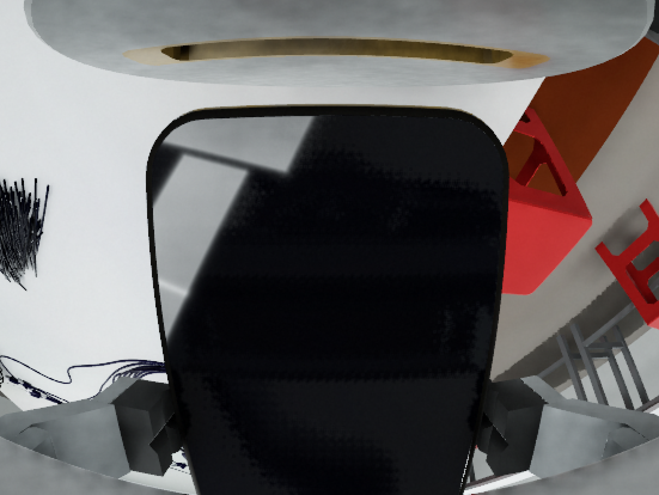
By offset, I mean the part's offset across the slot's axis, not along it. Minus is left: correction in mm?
2.4 mm
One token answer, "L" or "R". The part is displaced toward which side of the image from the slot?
L
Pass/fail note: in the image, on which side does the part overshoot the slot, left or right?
Left
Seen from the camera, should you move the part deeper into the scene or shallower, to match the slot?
Deeper
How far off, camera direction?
5.9 mm too close to the camera.
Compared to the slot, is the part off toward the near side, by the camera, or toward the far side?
Toward the near side, 5.9 mm.
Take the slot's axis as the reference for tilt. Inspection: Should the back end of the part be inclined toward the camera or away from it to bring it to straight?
The back end should be inclined 3° away from the camera.
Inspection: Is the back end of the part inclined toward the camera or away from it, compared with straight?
The back end is inclined 3° toward the camera.
